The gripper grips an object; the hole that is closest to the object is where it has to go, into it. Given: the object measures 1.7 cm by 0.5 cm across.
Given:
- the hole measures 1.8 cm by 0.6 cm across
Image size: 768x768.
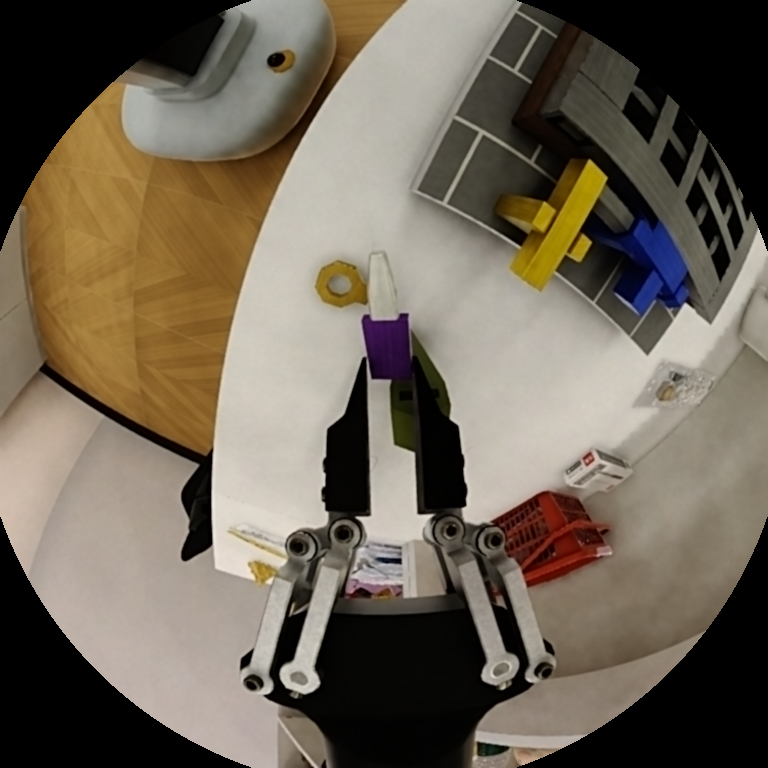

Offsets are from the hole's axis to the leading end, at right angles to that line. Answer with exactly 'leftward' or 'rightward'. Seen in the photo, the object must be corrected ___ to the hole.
rightward
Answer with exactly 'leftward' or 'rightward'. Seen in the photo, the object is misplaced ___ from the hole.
leftward
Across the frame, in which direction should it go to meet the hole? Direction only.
right
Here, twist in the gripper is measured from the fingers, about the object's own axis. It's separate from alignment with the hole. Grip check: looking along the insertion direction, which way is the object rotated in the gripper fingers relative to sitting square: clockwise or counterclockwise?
Clockwise
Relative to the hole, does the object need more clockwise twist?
No.
